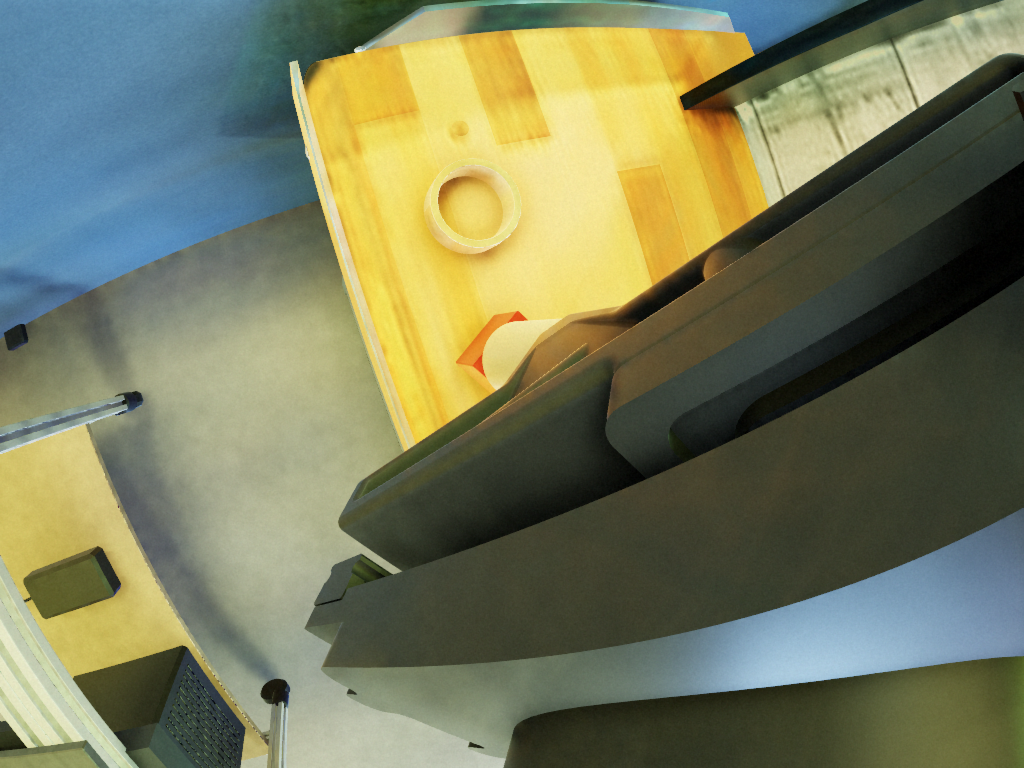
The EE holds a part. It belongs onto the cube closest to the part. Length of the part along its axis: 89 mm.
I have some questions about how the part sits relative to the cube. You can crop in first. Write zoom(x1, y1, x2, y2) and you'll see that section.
zoom(430, 260, 660, 490)
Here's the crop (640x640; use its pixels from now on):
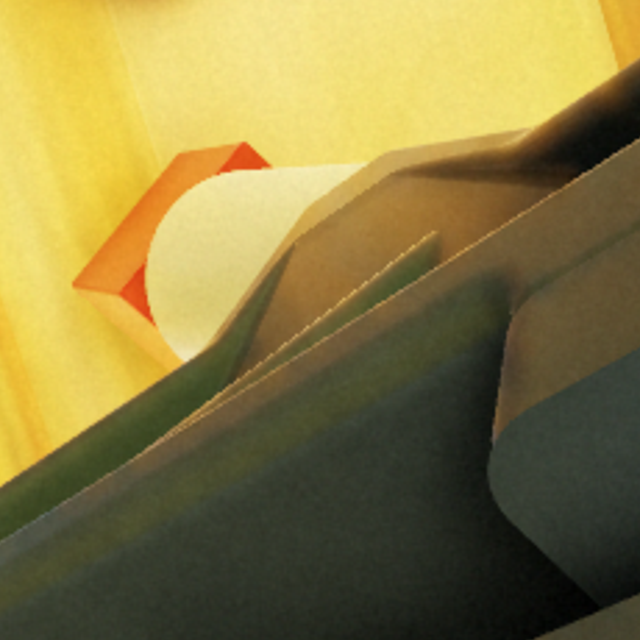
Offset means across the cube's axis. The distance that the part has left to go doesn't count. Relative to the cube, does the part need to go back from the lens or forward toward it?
Back from the lens, 2.9 mm.
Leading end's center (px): [244, 276]
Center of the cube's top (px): [258, 283]
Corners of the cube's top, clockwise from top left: [246, 137], [389, 272], [270, 426], [117, 295]
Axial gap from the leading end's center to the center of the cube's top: 2.2 mm
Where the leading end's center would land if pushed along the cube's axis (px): [239, 276]
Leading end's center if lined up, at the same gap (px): [264, 283]
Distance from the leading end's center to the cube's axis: 3.0 mm
